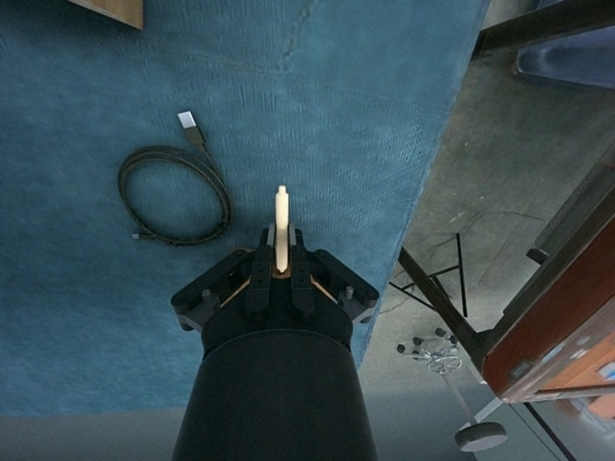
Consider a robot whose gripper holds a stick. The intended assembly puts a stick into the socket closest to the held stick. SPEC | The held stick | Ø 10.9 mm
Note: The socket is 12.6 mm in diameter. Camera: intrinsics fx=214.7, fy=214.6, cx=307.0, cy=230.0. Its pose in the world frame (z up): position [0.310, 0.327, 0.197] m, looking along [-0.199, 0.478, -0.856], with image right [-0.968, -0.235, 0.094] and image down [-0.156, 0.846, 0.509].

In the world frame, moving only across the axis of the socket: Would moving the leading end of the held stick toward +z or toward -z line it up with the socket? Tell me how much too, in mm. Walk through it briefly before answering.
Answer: Move to the right ≈ -2.6 mm, along [-0.99, -0.14, 0.01]
Move away from the viewer ≈ 1.5 mm, along [-0.01, 0.00, -1.00]
z: -2.6 × 0.01 + 1.5 × -1.0 = -1.5 mm
Answer: -z, 1.5 mm
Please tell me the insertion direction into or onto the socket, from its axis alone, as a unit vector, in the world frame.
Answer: [-0.14, 0.99, 0.00]
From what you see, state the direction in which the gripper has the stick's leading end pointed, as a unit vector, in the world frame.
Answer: [-0.17, 0.98, -0.04]
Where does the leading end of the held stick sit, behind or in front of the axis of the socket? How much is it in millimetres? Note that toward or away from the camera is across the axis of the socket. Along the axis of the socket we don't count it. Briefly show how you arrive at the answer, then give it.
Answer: Leading end at [281, 271], socket at [279, 271]
Gap along the axis ≈ 1.4 mm
Pushed straight in, it lands at [281, 272]
Its miss has a component of 0.9 px toward the viewer
Scale that way ≈ 0.6 px/mm
Offset = 0.9 / 0.6 = 1.5 mm
Answer: In front, 1.5 mm
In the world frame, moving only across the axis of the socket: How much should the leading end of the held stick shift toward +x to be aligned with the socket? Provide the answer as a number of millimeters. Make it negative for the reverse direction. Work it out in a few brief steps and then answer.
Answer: Move to the right ≈ -2.6 mm, along [-0.99, -0.14, 0.01]
Move away from the viewer ≈ 1.5 mm, along [-0.01, 0.00, -1.00]
x: -2.6 × -0.99 + 1.5 × -0.01 = 2.6 mm
Answer: 2.6
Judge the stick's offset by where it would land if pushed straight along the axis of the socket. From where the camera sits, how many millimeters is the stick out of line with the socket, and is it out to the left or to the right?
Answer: 2.6 mm, to the right
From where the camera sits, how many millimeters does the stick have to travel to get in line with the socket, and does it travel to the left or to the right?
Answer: 2.6 mm, to the left
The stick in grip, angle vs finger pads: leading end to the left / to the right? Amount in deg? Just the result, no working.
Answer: 0 deg
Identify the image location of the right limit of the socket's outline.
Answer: [285, 271]
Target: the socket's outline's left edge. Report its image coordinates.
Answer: [273, 271]
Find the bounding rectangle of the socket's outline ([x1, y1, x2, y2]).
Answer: [273, 267, 285, 275]
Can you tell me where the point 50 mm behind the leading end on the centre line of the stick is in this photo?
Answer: [282, 233]
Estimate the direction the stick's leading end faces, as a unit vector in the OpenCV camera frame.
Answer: [-0.07, 0.84, 0.54]
